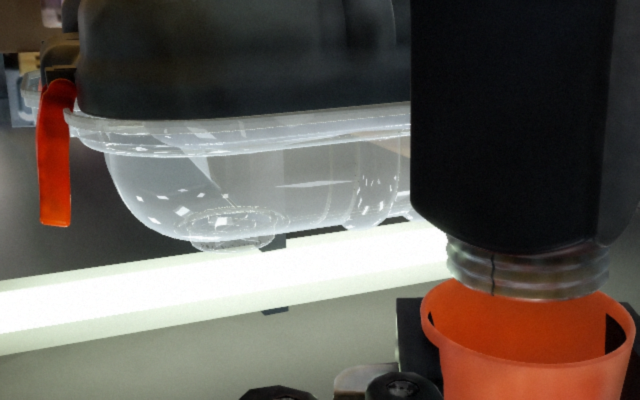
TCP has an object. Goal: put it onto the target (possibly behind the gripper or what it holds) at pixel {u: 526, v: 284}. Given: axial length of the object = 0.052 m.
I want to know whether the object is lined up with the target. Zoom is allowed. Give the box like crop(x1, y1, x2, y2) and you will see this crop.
crop(270, 30, 640, 400)
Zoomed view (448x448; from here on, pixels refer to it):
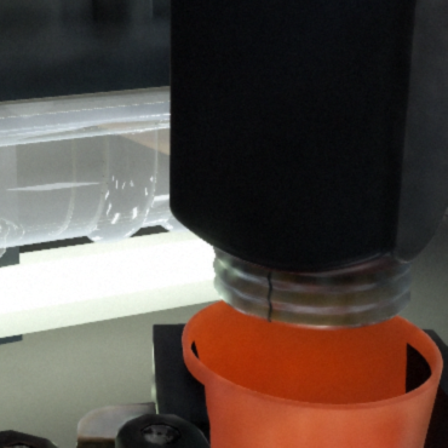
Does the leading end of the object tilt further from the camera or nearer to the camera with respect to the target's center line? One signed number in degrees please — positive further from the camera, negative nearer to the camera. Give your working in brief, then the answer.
Leading end at (308, 339)
10 mm back along its center line: (305, 394)
If it were straight, that would be at (305, 395)
The difference has a component of 1.0 px further from the camera
At about 2.78 px/mm, that's 1.0 / 2.78 = 0.4 mm
Its rear end leans asin(0.4 / 10) = 2° that way, so its leading end points nearer to the camera
Answer: -2
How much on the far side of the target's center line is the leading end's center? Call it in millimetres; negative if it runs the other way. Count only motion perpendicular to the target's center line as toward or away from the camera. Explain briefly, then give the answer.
Leading end at (308, 339), target at (310, 308)
Gap along the axis ≈ 4.0 mm
Pushed straight on, it lands at (309, 315)
Its miss has a component of 7.2 px nearer to the camera
Scale that way ≈ 2.3 px/mm
Offset = 7.2 / 2.3 = 3.1 mm
Answer: -3.1
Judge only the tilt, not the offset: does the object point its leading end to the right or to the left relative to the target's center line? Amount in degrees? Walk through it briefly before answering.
Leading end at (308, 339)
10 mm back along its center line: (305, 394)
If it were straight, that would be at (305, 395)
The difference has a component of 0.8 px to the left
At about 6.33 px/mm, that's 0.8 / 6.33 = 0.1 mm
Its rear end leans asin(0.1 / 10) = 1° that way, so its leading end points to the right
Answer: right, 1°
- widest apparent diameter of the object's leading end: 262 px
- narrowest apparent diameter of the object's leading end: 111 px
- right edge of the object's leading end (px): (445, 352)
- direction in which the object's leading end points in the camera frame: [-0.03, -0.95, -0.30]
